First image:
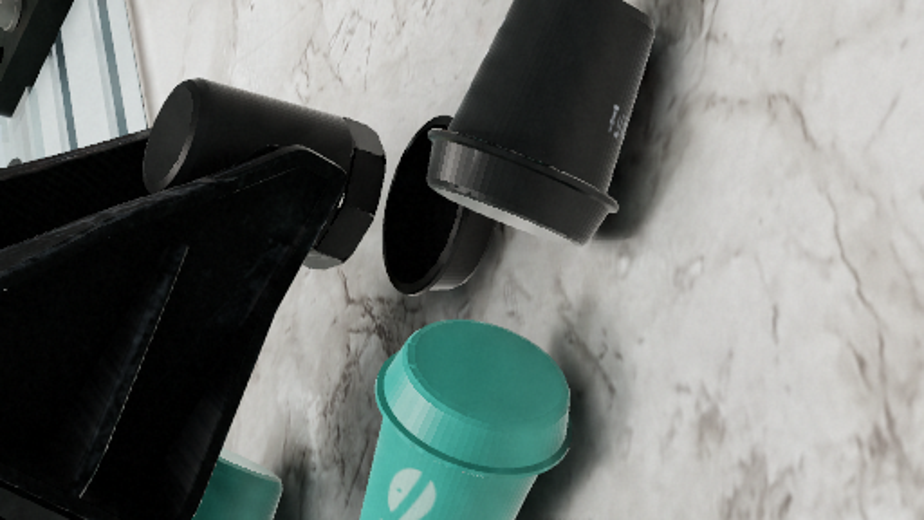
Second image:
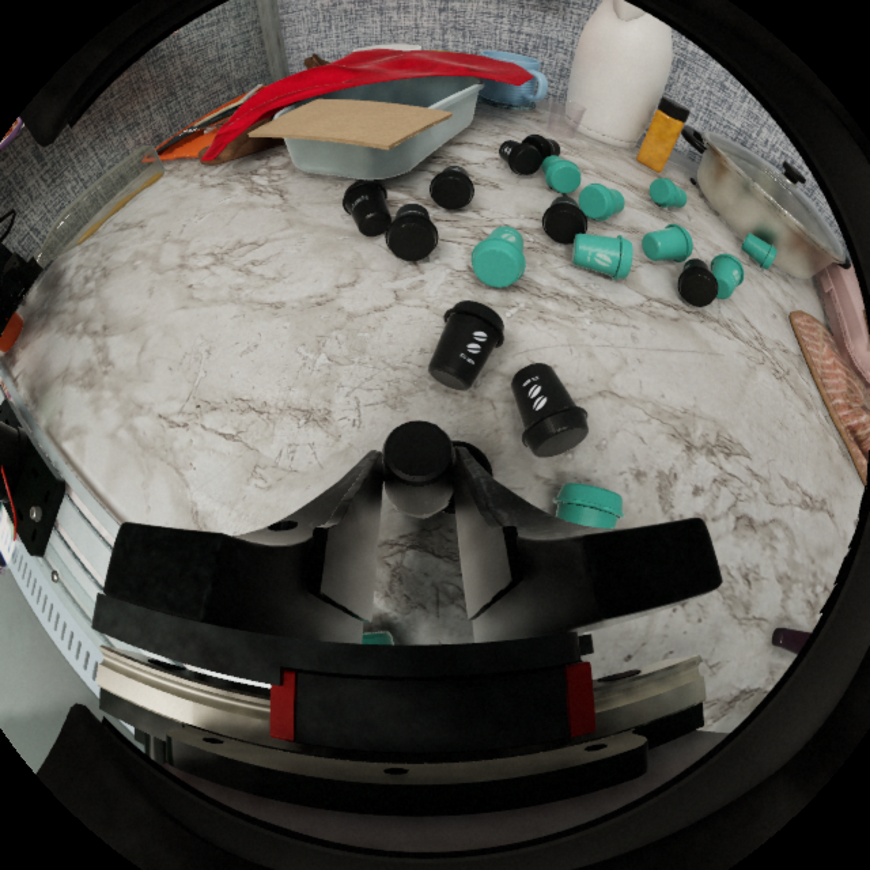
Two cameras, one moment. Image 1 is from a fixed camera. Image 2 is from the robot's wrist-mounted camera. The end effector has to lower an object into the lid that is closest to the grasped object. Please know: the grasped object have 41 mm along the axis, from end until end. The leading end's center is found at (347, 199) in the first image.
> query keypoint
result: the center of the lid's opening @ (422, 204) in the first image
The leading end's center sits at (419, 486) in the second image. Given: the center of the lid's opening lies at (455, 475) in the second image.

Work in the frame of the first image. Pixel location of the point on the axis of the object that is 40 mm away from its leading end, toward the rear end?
(173, 136)

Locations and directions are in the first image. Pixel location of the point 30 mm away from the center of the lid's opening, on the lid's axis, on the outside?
(286, 170)

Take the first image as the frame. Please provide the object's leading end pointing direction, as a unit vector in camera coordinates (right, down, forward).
[0.84, 0.30, 0.46]

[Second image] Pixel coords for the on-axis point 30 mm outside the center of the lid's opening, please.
(462, 457)

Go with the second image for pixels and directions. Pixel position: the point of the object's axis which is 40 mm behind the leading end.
(418, 450)

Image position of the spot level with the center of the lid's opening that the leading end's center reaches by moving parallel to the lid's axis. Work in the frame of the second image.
(420, 489)

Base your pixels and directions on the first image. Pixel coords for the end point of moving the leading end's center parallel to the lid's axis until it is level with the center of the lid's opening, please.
(382, 208)

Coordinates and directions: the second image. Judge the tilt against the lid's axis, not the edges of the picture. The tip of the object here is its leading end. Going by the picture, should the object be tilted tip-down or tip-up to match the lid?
tip-up

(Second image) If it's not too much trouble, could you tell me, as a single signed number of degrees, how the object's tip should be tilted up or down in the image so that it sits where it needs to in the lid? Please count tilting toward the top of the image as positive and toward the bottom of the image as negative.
+6°

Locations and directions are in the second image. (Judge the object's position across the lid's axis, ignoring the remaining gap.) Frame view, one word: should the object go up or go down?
up

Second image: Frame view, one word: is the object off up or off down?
down

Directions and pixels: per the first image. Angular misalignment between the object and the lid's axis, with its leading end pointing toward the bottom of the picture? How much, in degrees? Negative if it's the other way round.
6

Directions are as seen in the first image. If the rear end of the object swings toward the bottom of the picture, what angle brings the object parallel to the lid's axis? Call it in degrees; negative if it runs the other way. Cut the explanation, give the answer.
6
